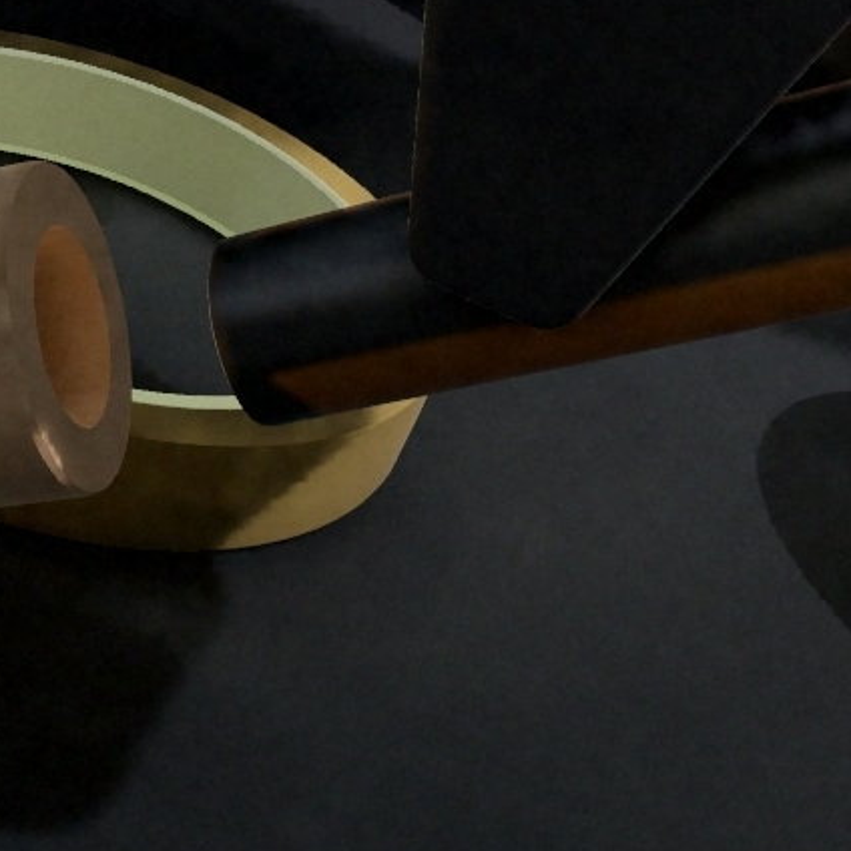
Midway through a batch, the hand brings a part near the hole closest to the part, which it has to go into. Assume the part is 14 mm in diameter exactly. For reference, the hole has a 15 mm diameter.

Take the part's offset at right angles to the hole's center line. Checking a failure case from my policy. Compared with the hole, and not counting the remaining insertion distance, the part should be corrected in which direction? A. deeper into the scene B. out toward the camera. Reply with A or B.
B
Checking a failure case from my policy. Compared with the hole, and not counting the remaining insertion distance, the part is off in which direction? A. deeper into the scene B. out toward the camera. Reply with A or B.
A
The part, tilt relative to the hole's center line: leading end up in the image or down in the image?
Down
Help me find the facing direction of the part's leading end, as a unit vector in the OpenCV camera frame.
[-0.87, 0.22, 0.43]
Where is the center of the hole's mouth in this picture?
[73, 326]
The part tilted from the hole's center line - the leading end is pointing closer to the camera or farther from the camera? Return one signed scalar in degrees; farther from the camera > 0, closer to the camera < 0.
+4
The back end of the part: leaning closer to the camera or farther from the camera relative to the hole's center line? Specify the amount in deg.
Closer, 4°
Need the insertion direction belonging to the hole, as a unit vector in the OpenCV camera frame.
[-0.91, 0.16, 0.38]
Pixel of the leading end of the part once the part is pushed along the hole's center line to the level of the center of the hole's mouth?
[94, 357]
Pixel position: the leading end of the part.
[228, 336]
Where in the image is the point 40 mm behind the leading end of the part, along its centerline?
[816, 202]
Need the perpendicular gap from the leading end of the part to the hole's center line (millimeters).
4.3 mm
